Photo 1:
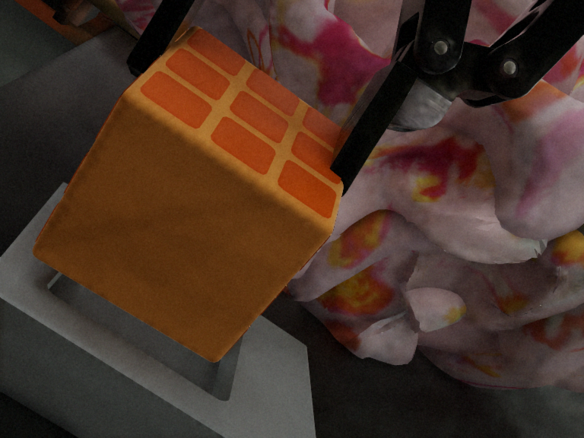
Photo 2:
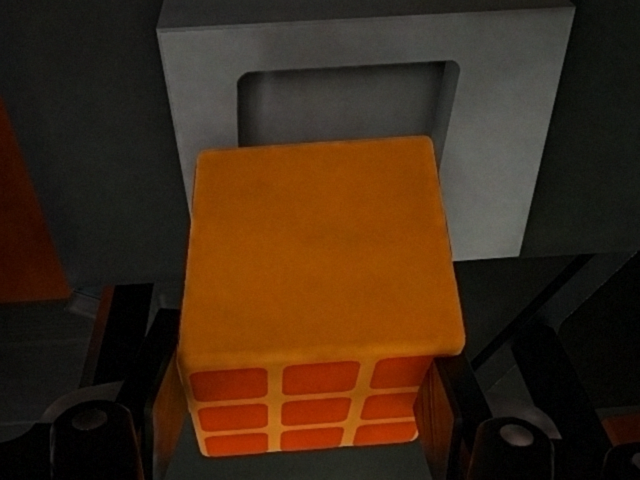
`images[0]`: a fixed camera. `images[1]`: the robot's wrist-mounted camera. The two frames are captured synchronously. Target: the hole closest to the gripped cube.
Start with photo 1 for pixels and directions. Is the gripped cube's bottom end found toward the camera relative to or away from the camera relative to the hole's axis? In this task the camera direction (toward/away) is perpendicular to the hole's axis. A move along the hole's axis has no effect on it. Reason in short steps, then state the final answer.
Photo 1: leading end at (156, 259), hole at (159, 306)
Photo 2: leading end at (309, 209), hole at (341, 160)
Let g be the gap along the axis, d the offset away from photo 1's camera, and s the offset to the right in photo 1
s ≈ -9.2 mm
In photo 1 it looks 10.0 mm out along the axis: 0.9 g + 0.43 d + 0.01 s = 10.0
In photo 2 it looks 11.1 mm out along the axis: 0.54 g - 0.79 d + 0.27 s = 11.1
Solving: g = 14.6 mm, d = -7.2 mm
=> Toward

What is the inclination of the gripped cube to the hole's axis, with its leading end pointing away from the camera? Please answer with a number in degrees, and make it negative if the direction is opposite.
15
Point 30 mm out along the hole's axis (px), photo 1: (218, 231)
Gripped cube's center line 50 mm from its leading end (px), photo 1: (254, 135)
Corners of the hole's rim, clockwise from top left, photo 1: (92, 216), (244, 318), (239, 412), (46, 290)
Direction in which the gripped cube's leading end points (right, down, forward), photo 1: [-0.58, 0.65, 0.48]
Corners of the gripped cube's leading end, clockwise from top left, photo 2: (182, 147), (428, 131), (408, 258), (216, 271)
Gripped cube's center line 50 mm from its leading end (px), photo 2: (322, 382)
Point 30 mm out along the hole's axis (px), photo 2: (355, 225)
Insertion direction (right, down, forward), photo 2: [-0.09, -0.63, 0.77]
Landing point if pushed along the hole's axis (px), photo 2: (305, 179)
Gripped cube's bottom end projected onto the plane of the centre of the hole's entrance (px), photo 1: (128, 296)

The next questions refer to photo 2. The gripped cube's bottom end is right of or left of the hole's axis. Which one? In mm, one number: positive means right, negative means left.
-10.9

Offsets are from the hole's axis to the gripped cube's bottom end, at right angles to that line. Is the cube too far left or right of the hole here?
left
